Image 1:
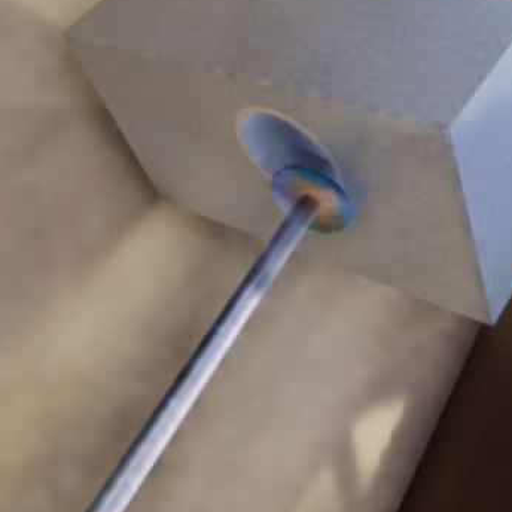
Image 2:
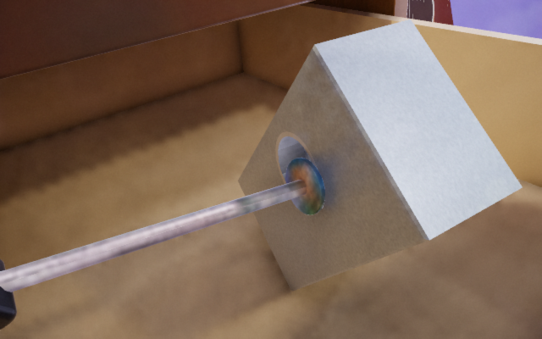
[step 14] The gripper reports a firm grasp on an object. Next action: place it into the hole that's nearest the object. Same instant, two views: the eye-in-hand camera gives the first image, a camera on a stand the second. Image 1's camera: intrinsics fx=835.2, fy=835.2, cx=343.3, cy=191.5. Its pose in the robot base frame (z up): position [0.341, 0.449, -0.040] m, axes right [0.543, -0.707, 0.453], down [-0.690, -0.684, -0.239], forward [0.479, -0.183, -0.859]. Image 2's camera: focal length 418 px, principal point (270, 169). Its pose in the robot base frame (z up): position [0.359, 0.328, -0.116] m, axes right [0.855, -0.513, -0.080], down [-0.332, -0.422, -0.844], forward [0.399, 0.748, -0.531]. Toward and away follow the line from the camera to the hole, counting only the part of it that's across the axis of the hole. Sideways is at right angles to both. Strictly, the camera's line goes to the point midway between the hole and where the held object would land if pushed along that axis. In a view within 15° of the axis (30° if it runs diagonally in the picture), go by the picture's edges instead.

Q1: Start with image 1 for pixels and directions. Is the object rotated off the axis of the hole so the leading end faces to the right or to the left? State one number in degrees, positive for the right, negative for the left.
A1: -4

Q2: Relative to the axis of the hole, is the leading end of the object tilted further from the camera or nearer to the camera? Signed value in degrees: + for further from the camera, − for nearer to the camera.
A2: 8

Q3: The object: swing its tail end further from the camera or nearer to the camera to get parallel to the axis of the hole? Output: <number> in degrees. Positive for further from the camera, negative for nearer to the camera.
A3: 8

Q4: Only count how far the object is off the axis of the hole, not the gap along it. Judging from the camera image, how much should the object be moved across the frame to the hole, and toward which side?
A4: 9.2 mm toward the left

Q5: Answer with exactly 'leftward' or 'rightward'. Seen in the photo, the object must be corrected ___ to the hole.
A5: leftward

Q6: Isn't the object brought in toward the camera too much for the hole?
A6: No

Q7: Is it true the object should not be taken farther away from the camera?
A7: Yes
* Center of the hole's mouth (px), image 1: (288, 157)
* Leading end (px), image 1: (313, 196)
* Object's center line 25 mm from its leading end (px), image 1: (254, 286)
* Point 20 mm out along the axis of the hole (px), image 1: (229, 225)
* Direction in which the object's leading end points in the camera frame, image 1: [0.44, -0.68, 0.58]
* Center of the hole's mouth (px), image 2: (296, 170)
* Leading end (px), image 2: (306, 185)
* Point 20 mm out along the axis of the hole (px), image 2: (245, 190)
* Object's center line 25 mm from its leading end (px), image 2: (240, 207)
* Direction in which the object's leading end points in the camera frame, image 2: [0.83, -0.23, 0.51]
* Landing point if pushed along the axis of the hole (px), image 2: (312, 183)
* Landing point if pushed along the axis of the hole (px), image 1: (319, 188)

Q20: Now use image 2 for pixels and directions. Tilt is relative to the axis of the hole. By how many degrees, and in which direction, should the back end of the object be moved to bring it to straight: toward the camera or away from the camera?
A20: 7°, away from the camera

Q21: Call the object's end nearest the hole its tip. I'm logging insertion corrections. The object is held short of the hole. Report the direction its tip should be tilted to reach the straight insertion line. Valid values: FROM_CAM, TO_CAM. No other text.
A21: TO_CAM
